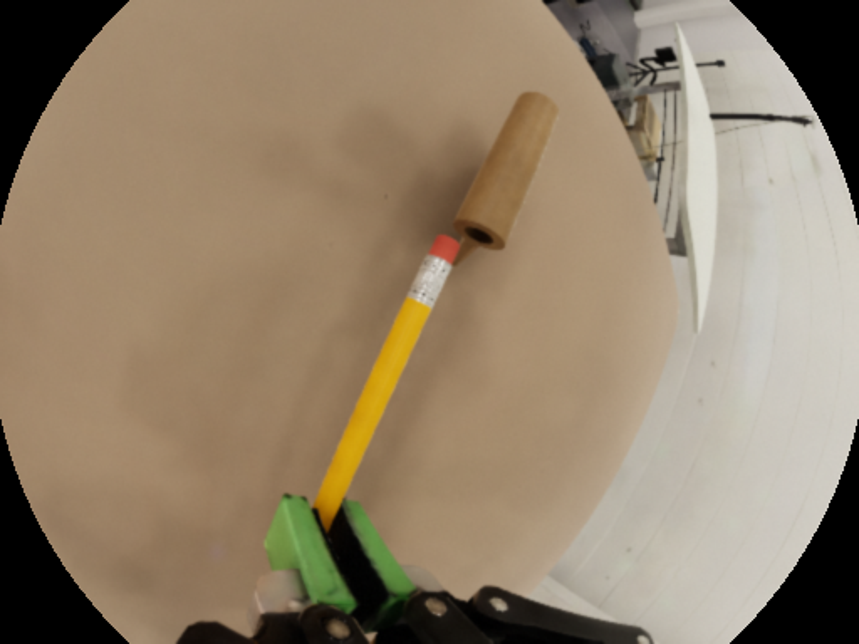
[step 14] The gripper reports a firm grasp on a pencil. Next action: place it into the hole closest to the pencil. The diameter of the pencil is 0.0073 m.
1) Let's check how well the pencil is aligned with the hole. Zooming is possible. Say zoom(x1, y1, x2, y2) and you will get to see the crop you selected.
zoom(370, 140, 590, 360)
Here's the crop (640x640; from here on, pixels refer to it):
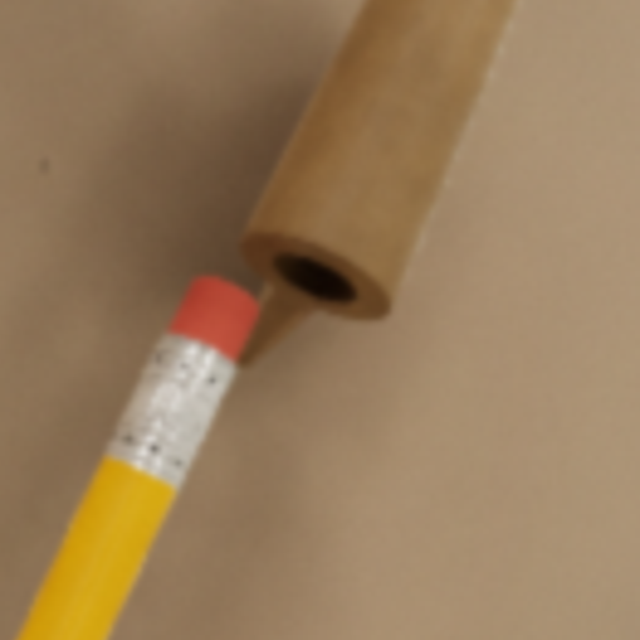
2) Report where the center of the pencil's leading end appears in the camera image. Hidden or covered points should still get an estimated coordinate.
x=227, y=292
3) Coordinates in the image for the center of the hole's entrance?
x=314, y=279
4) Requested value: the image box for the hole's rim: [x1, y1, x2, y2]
[271, 253, 357, 303]
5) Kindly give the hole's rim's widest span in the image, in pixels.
93 px
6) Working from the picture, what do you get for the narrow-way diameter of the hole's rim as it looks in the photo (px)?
33 px
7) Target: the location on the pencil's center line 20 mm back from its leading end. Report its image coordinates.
x=132, y=490
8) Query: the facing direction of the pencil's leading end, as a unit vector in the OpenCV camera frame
[0.42, -0.90, 0.06]
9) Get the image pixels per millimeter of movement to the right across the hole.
10.4
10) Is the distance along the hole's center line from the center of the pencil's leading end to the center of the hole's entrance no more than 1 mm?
No
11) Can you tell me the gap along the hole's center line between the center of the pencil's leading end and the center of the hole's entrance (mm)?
6 mm
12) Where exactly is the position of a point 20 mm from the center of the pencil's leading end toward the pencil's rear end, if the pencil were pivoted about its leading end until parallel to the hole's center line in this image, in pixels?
x=131, y=490
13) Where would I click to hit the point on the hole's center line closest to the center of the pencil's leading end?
x=288, y=334
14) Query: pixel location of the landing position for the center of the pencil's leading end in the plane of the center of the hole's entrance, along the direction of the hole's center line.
x=256, y=235
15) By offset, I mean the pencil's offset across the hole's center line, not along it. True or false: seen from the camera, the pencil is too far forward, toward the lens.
True
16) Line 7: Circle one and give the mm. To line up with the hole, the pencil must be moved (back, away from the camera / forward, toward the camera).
Back, away from the camera, 4 mm
